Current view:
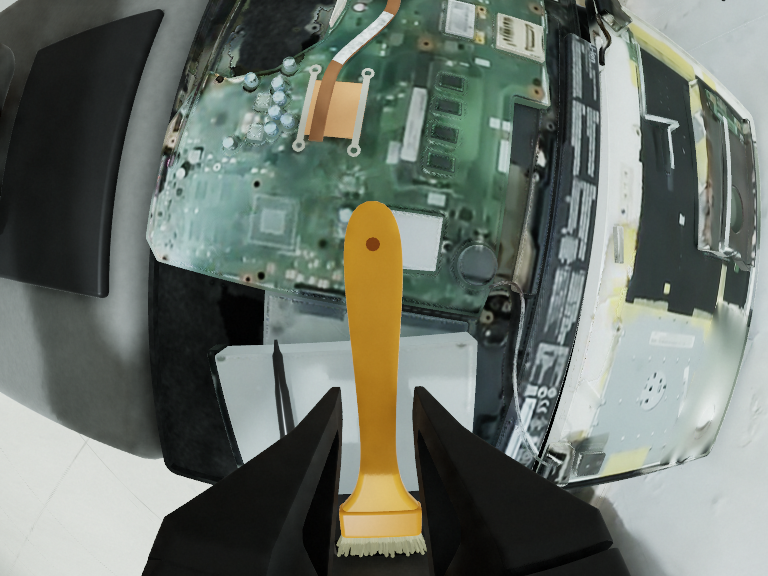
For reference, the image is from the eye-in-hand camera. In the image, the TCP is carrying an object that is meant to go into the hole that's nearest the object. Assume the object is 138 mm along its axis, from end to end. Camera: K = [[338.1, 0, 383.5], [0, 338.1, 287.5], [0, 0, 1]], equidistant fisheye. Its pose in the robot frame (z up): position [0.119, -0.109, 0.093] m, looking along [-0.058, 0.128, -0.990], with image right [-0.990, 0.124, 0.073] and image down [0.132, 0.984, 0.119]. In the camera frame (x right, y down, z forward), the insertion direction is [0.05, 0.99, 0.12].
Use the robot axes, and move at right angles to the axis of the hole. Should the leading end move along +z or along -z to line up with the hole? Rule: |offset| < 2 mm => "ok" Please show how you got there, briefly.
Move right ≈ -0.8 mm, along [-1.00, 0.08, 0.00]
Move to the far side ≈ 6.1 mm, along [0.00, 0.00, -1.00]
z: -0.8 × 0.0 + 6.1 × -1.0 = -6.1 mm
=> -z

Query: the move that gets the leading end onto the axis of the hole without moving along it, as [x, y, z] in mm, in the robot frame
[0.8, -0.1, -6.1]

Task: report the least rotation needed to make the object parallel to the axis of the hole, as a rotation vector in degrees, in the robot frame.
[-7, 1, 2]

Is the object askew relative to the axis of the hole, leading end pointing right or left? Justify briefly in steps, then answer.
Leading end at (382, 551)
50 mm back along its center line: (378, 454)
If it were straight, that would be at (374, 463)
The difference has a component of 5.2 px right
At about 2.88 px/mm, that's 5.2 / 2.88 = 1.8 mm
Its back end leans asin(1.8 / 50) = 2° that way, so its leading end points left
=> left

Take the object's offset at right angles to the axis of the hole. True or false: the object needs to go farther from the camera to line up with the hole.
True

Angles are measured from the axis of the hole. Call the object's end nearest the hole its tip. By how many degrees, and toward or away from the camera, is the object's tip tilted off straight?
7 degrees, toward the camera.

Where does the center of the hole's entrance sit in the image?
(379, 546)

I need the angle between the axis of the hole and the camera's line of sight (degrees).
39 degrees

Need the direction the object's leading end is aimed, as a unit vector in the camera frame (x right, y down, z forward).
[0.02, 1.00, 0.00]

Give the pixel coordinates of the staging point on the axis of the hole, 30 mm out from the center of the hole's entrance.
(375, 500)

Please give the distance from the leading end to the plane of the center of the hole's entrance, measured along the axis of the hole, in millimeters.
3.5 mm

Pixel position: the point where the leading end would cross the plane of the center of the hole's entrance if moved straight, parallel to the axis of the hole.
(382, 556)

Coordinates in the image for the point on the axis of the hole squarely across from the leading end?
(379, 541)
